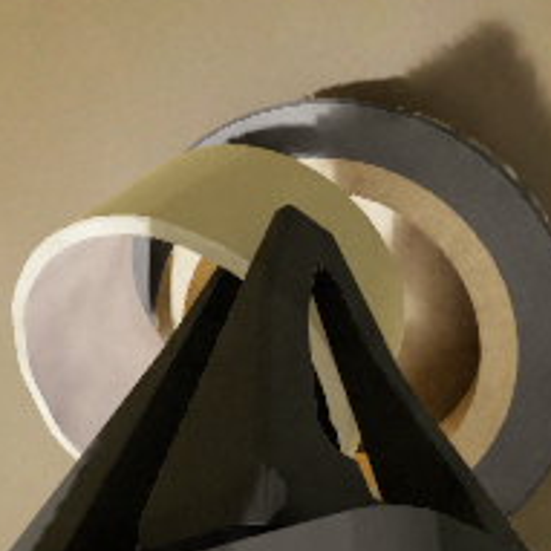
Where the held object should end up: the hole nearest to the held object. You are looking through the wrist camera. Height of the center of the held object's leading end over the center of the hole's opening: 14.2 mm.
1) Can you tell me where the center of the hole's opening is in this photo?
(320, 344)

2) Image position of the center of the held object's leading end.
(251, 292)

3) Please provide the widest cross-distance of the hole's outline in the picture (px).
309 px

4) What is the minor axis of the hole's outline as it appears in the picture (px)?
284 px

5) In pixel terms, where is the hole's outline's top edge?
(323, 191)

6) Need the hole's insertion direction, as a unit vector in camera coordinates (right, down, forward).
[0.34, -0.16, 0.93]

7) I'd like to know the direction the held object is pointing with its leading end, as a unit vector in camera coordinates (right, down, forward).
[0.41, -0.43, 0.80]

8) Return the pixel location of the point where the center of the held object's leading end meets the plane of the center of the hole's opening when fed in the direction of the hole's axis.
(268, 282)

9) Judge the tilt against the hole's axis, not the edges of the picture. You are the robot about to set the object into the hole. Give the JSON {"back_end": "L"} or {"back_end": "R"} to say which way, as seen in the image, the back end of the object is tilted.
{"back_end": "L"}

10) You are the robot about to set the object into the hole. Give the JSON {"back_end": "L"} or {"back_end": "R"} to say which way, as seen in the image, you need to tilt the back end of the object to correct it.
{"back_end": "R"}

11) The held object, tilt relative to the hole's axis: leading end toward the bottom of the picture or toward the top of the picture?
Up

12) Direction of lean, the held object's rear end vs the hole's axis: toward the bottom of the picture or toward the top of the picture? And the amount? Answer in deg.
Down, 17°

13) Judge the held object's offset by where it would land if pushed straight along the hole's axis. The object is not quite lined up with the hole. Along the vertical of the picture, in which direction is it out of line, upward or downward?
Upward

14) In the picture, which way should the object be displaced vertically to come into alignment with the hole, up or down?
Down
